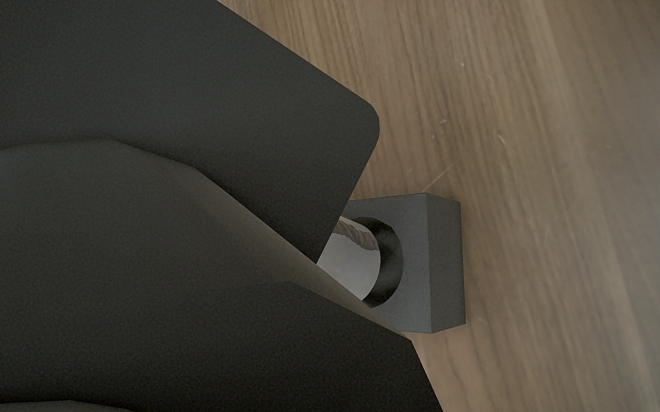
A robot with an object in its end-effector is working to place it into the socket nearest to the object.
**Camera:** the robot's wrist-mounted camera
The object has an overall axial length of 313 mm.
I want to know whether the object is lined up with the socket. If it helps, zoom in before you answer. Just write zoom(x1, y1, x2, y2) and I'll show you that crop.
zoom(260, 170, 440, 350)
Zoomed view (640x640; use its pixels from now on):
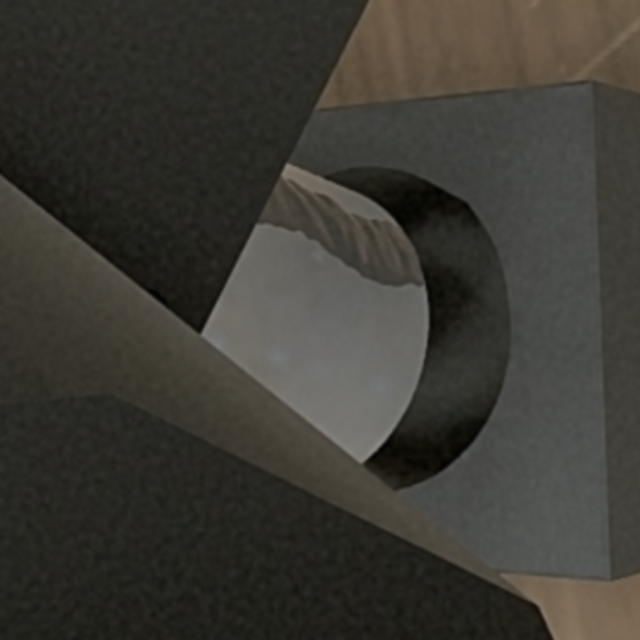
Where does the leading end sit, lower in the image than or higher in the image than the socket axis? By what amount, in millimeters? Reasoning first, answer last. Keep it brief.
Leading end at (299, 338), socket at (363, 328)
Gap along the axis ≈ 4.7 mm
Pushed straight in, it lands at (316, 338)
Its miss has a component of 10.1 px down in the image
Scale that way ≈ 6.82 px/mm
Offset = 10.1 / 6.82 = 1.5 mm
Answer: lower, 1.5 mm
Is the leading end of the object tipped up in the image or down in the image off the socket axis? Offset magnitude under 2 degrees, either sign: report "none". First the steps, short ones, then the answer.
Leading end at (299, 338)
10 mm back along its center line: (257, 326)
If it were straight, that would be at (259, 339)
The difference has a component of 12.8 px up in the image
At about 7.08 px/mm, that's 12.8 / 7.08 = 1.8 mm
Its tail end leans asin(1.8 / 10) = 10° that way, so its leading end points down in the image
Answer: down
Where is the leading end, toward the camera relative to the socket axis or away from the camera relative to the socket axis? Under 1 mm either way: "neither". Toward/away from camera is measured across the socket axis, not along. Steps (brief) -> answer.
Leading end at (299, 338), socket at (363, 328)
Gap along the axis ≈ 4.7 mm
Pushed straight in, it lands at (316, 338)
Its miss has a component of 46.7 px away from the camera
Scale that way ≈ 5.74 px/mm
Offset = 46.7 / 5.74 = 8.1 mm
Answer: away
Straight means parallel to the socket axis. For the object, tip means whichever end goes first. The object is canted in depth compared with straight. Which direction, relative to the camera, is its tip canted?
Toward the camera
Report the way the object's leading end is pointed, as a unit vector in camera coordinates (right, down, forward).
[0.62, 0.27, 0.74]
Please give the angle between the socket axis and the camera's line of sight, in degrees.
32 degrees
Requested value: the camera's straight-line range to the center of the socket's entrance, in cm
25.2 cm
